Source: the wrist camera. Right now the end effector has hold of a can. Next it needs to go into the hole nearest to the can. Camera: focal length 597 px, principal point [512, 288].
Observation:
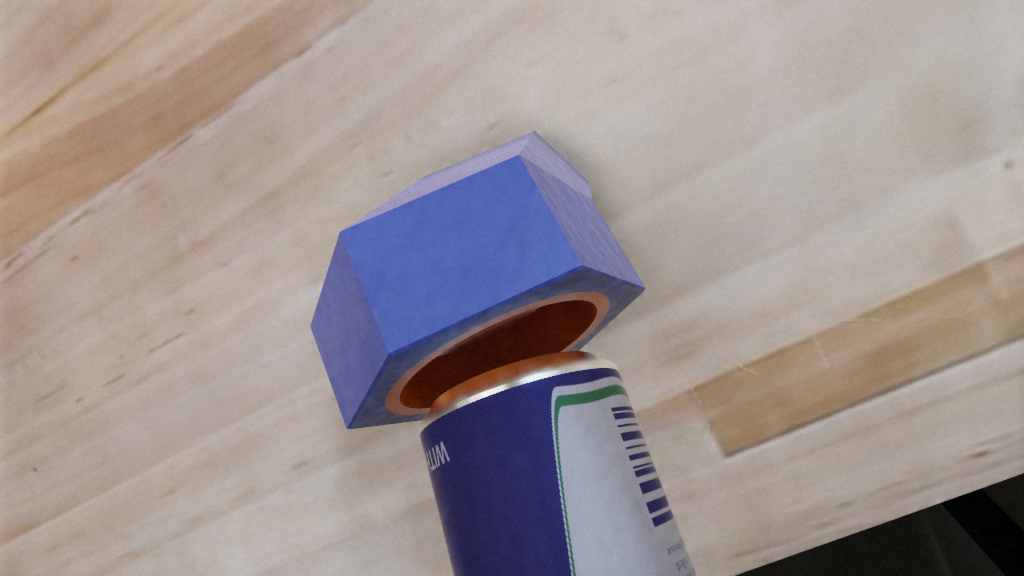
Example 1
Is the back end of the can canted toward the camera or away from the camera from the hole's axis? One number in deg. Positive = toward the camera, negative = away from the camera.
-0.3
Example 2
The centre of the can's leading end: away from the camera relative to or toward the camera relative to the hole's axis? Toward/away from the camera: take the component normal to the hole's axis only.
Away
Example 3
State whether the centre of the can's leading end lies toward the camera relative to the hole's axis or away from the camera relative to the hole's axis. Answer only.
Away
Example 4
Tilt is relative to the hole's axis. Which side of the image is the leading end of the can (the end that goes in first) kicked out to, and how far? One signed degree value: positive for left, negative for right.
-8.3°
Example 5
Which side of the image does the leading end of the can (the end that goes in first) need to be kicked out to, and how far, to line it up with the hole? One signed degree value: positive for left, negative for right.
8.3°
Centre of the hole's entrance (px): [501, 358]
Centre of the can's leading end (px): [514, 383]
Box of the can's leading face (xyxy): [428, 349, 596, 412]
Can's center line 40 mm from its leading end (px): [563, 543]
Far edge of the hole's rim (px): [512, 379]
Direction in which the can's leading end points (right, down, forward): [-0.29, -0.89, 0.36]
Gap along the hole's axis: 7 mm
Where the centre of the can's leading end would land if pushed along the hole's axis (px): [503, 361]
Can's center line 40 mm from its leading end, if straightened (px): [585, 533]
